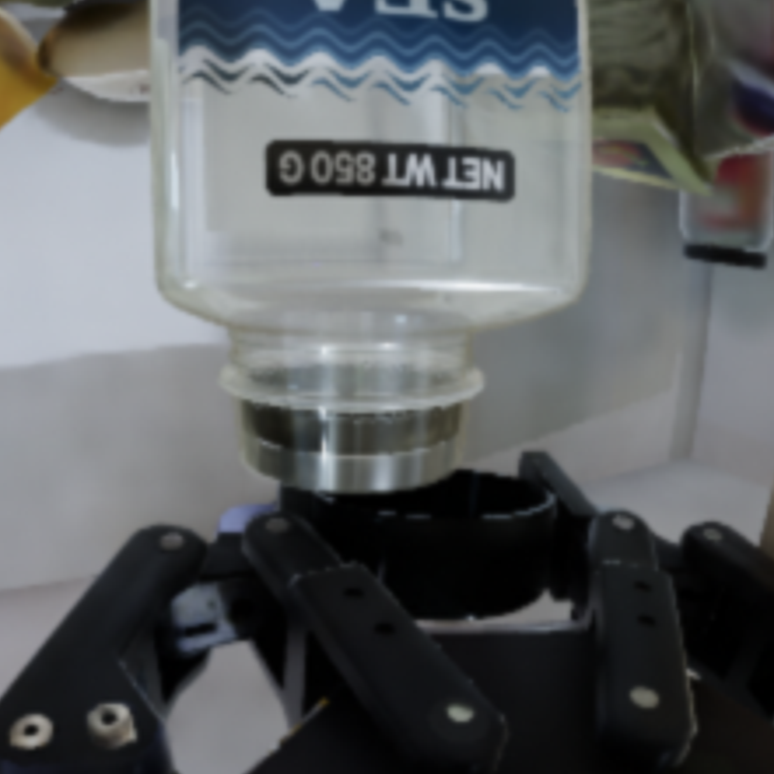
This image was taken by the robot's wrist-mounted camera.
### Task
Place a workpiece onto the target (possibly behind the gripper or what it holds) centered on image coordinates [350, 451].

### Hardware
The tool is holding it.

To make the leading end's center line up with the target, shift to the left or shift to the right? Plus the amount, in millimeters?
Left, 18.3 mm

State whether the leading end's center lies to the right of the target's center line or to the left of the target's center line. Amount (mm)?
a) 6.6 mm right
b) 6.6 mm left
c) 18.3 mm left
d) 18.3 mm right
d

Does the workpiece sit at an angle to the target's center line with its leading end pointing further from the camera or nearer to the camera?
Further

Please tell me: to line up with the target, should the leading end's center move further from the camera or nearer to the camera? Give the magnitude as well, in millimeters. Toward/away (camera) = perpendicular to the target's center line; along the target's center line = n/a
Hard to tell from this view: somewhere between 2.0 mm nearer and 9.0 mm further. I'd look again from closer, or from another side.

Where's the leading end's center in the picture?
[432, 487]

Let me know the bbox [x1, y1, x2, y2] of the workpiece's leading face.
[308, 465, 556, 519]

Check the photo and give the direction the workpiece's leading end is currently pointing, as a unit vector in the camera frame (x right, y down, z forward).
[0.01, -0.99, -0.16]

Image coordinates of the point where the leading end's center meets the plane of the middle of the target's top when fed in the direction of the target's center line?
[434, 456]

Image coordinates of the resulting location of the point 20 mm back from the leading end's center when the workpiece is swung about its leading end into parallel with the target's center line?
[426, 568]
